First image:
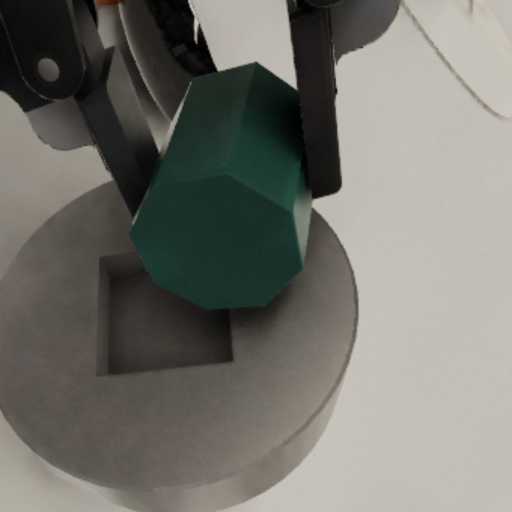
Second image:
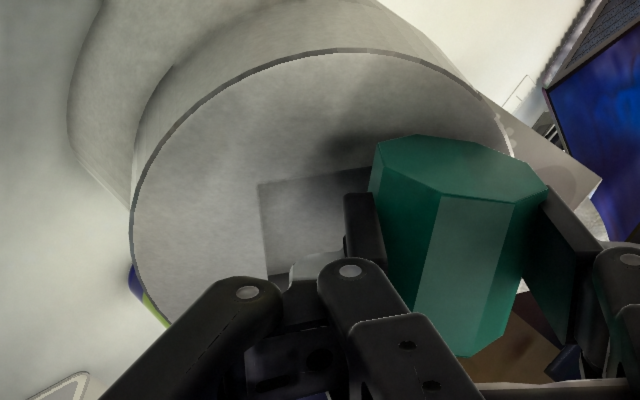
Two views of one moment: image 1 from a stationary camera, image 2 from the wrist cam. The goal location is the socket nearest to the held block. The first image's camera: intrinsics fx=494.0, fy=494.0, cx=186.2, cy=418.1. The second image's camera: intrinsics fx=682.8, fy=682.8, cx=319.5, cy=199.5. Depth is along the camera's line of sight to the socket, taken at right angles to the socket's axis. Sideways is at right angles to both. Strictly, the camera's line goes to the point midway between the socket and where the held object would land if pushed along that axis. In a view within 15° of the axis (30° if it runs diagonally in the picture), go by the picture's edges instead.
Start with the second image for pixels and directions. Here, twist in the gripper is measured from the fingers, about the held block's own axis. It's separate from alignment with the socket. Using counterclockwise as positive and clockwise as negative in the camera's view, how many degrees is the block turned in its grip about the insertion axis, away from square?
-10.9°
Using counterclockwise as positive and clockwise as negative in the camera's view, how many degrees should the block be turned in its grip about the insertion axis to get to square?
+10.9°
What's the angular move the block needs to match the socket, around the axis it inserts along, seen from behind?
12.5 degrees counterclockwise
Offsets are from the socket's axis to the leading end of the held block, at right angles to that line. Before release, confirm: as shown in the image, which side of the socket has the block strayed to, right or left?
Right
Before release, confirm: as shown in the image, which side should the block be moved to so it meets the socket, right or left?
Left
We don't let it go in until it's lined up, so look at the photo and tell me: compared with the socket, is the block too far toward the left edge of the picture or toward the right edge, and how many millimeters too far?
Toward the right edge, 27 mm
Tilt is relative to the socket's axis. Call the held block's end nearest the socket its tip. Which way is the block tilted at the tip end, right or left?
Right
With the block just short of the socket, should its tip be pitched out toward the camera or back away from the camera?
Out toward the camera
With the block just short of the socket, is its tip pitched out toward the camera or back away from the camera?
Back away from the camera
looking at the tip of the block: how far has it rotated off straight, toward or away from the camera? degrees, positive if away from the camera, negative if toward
+13.2°
